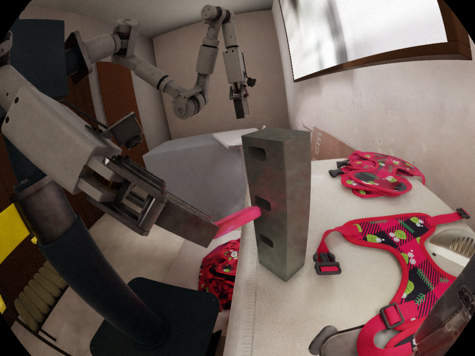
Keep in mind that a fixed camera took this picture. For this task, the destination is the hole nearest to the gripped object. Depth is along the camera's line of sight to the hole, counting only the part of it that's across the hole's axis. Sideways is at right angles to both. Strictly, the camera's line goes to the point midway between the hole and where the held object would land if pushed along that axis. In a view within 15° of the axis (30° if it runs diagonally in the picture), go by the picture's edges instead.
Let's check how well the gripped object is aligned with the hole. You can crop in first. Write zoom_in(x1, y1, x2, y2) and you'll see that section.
zoom_in(190, 150, 290, 250)
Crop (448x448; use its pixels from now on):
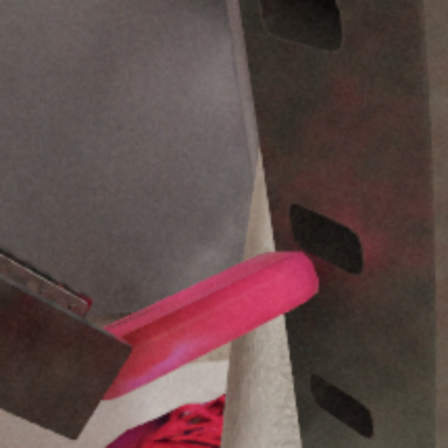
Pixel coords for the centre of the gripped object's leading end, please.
(299, 268)
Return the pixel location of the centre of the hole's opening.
(324, 238)
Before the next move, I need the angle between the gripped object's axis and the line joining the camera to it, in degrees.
62.9°
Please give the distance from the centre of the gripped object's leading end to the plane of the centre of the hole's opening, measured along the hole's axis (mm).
5 mm
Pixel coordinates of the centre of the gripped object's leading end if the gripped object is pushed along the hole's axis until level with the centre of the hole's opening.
(313, 259)
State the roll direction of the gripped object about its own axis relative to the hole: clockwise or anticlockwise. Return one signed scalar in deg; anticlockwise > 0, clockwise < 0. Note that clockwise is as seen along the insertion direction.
25.2
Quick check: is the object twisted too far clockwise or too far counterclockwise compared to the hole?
counterclockwise
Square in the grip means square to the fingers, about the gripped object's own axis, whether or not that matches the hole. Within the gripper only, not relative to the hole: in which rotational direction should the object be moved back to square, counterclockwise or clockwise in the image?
Clockwise
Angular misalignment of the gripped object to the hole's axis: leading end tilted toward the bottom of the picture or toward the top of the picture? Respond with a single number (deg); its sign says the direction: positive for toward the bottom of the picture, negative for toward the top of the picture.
3.7
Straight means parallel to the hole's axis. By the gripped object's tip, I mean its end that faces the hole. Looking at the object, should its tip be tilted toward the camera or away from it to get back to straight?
away
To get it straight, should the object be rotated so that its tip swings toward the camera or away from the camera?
Away from the camera
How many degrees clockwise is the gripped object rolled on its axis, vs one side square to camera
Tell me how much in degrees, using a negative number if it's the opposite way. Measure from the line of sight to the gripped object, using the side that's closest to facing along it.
14.4
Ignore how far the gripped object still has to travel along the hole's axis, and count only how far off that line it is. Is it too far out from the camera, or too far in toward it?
Too far out from the camera, 9 mm.
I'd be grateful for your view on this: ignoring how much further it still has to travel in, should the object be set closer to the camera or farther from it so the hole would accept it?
closer
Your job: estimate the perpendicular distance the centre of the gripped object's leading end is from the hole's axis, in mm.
10 mm
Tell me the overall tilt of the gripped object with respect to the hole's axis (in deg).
5.0°
